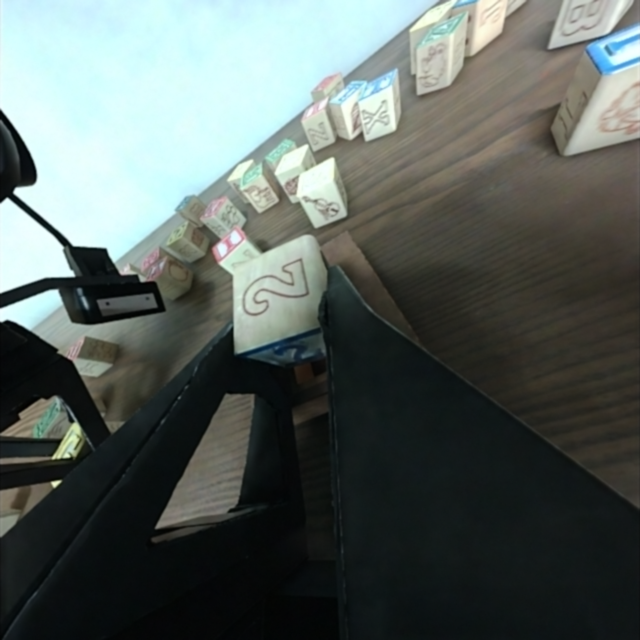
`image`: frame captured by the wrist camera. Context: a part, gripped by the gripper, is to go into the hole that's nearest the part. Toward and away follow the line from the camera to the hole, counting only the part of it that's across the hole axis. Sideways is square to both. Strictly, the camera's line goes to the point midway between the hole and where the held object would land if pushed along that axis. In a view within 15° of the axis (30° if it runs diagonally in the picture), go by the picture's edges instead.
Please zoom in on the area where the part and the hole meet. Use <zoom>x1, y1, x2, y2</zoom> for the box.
<zoom>250, 230, 430, 410</zoom>
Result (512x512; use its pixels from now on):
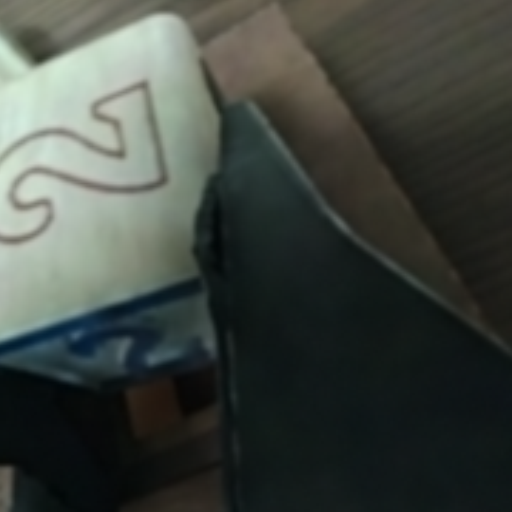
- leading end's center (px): (176, 269)
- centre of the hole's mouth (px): (203, 292)
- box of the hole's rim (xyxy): [96, 164, 349, 440]
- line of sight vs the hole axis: 34 deg
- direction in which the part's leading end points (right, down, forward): [0.33, 0.34, 0.88]
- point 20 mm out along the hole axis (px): (131, 229)
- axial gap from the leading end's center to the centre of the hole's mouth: 3 mm
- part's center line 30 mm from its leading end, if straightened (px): (42, 151)
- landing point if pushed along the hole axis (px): (186, 278)

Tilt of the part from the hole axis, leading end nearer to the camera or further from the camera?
further

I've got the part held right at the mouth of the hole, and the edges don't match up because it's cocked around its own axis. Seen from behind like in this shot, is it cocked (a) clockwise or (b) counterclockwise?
a

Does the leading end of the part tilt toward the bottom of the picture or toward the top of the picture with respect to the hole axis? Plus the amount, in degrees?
0 deg

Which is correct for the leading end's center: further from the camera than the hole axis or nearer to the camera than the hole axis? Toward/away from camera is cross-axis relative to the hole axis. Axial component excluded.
further

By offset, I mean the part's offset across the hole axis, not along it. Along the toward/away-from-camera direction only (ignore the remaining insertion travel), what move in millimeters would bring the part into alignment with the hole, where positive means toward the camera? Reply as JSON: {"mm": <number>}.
{"mm": 4}

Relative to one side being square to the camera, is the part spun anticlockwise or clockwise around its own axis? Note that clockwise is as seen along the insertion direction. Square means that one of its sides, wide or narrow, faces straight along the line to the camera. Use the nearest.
clockwise
